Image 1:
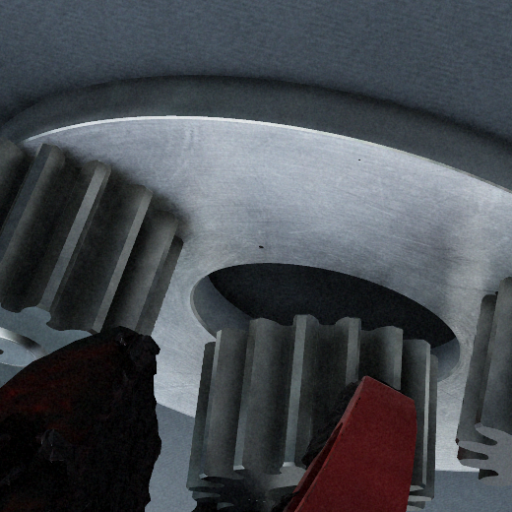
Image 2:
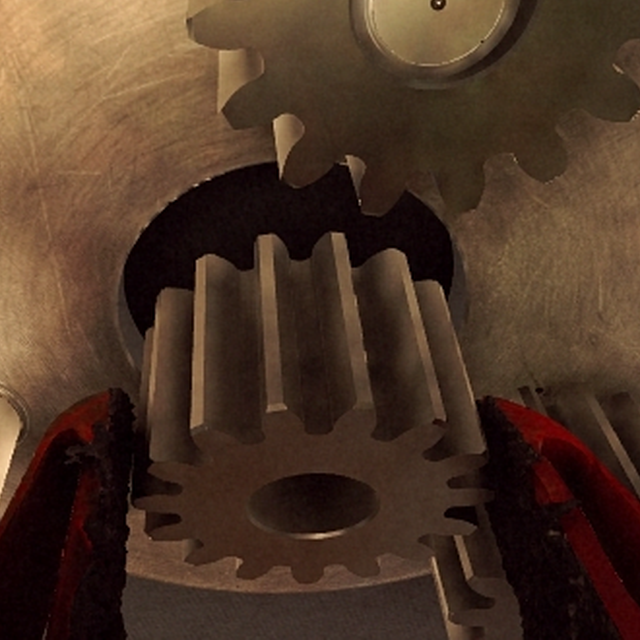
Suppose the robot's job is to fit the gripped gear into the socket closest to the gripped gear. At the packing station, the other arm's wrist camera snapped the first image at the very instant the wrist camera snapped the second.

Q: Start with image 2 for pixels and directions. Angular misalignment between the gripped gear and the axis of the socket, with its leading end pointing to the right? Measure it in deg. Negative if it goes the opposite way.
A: +1
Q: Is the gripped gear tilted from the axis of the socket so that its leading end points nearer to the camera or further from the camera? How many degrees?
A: Nearer, 10°
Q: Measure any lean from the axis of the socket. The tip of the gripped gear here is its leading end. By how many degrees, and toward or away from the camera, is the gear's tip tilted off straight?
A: 10 degrees, toward the camera.
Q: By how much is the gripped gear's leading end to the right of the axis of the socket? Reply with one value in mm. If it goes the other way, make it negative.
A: +0.5
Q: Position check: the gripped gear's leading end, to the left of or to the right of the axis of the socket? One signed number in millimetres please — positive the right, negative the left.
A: +0.5
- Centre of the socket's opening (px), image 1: (325, 331)
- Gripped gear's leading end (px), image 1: (322, 354)
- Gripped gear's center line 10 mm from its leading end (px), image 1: (318, 409)
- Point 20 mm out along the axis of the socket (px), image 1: (298, 435)
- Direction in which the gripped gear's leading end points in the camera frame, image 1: [0.00, -0.84, 0.54]
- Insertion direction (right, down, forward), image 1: [0.16, -0.78, 0.60]
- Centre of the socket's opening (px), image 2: (290, 316)
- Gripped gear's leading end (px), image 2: (296, 338)
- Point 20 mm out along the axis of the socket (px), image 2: (302, 418)
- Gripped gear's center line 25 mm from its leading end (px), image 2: (312, 506)
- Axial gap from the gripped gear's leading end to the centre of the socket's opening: 4.6 mm
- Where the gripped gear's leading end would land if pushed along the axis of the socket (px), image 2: (294, 317)
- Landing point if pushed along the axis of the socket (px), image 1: (328, 331)
